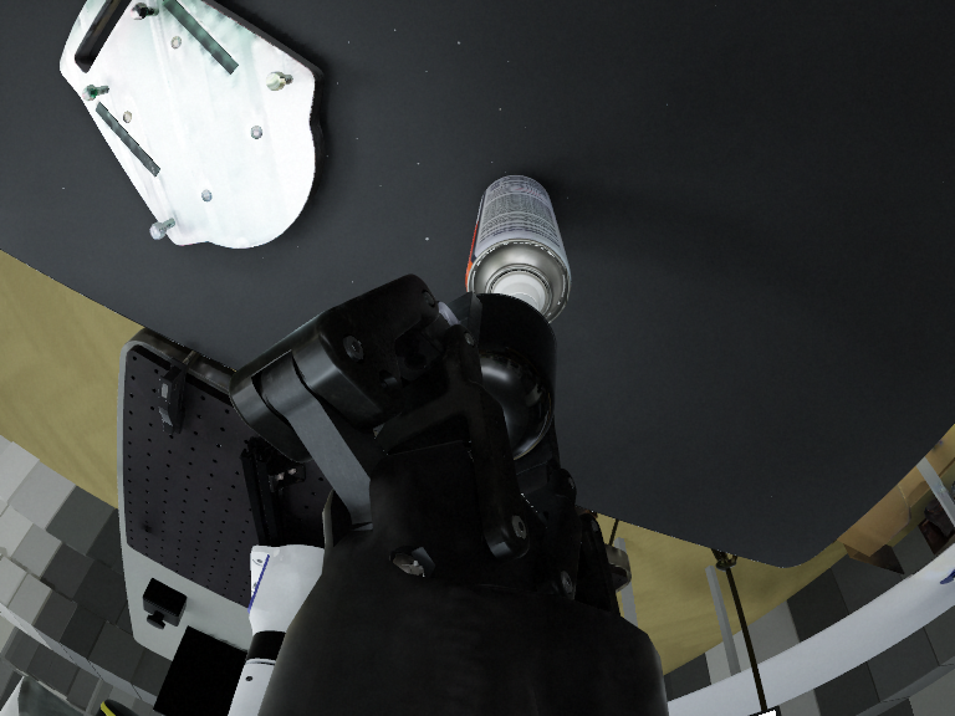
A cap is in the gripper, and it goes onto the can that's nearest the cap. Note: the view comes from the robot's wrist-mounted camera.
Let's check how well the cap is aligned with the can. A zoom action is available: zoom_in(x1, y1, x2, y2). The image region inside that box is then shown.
zoom_in(400, 240, 590, 430)
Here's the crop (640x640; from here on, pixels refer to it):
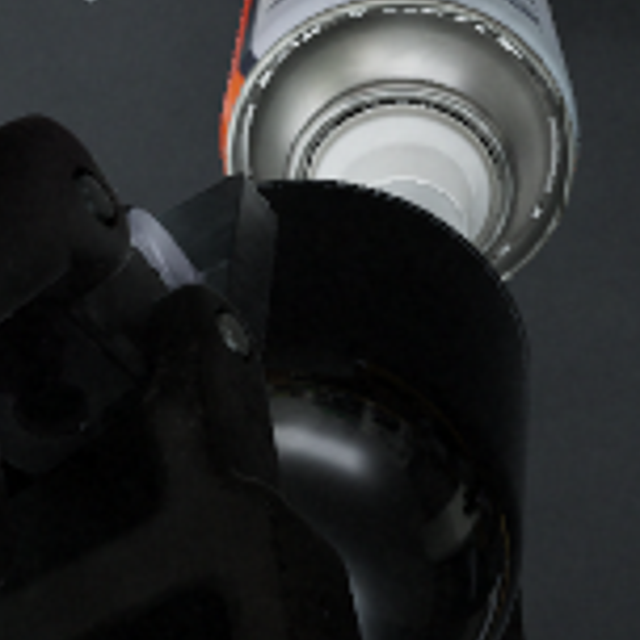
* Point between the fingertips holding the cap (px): (312, 415)

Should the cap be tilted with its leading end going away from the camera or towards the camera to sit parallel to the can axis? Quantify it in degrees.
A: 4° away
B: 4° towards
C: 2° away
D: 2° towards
D

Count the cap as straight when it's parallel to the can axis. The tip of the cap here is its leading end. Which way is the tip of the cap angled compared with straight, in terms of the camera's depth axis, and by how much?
Away from the camera, 2°

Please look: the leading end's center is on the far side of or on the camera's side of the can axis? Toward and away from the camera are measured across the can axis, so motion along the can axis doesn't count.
Far side

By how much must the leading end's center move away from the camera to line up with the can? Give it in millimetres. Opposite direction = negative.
-8.0
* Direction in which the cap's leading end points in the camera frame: [0.14, -0.51, 0.85]
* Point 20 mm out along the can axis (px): (405, 315)
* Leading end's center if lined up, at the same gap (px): (405, 320)
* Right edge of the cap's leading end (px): (532, 388)

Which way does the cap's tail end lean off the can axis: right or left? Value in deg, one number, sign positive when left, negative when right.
5

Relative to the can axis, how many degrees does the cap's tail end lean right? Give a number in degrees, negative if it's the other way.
-5
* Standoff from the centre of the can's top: 21.3 mm
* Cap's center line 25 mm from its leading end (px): (289, 488)
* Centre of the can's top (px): (403, 238)
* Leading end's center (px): (315, 375)
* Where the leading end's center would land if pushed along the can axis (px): (320, 289)
